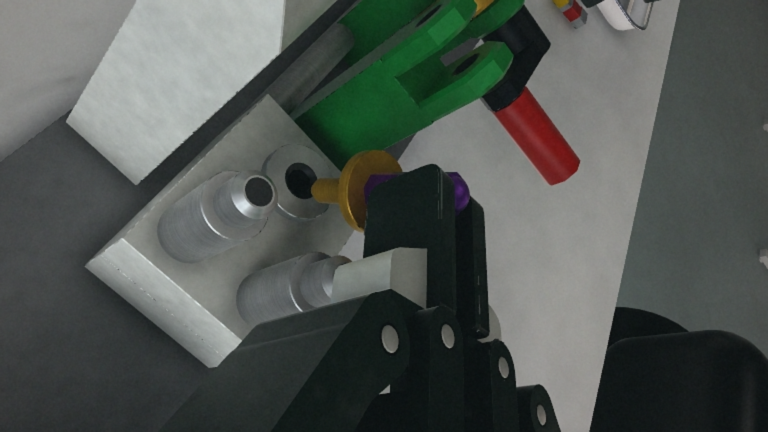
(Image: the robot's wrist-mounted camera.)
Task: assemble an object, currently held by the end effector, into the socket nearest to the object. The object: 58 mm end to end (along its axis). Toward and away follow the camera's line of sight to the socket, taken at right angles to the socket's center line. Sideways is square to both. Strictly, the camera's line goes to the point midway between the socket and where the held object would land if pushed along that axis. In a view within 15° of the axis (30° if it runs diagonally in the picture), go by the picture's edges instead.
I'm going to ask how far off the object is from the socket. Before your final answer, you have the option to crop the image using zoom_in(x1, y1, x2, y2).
zoom_in(240, 170, 390, 320)
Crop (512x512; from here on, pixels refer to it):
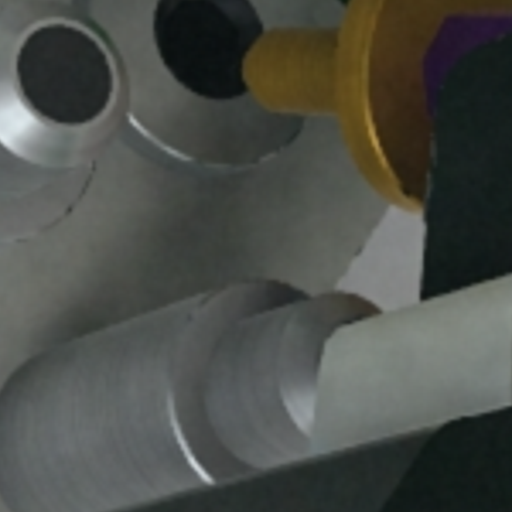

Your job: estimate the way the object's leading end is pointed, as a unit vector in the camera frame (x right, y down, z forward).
[-0.71, -0.05, 0.70]

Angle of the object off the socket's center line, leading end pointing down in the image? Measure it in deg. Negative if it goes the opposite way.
-17

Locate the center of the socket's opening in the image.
[211, 36]

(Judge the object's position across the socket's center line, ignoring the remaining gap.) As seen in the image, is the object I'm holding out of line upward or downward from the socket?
downward

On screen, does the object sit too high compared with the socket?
No

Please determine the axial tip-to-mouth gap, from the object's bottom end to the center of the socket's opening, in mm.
7 mm

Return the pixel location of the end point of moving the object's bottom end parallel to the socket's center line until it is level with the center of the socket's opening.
[219, 90]

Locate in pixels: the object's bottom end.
[261, 69]

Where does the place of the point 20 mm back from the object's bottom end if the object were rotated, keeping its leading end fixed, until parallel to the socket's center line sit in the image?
[387, 5]

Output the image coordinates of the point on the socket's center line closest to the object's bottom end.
[252, 14]
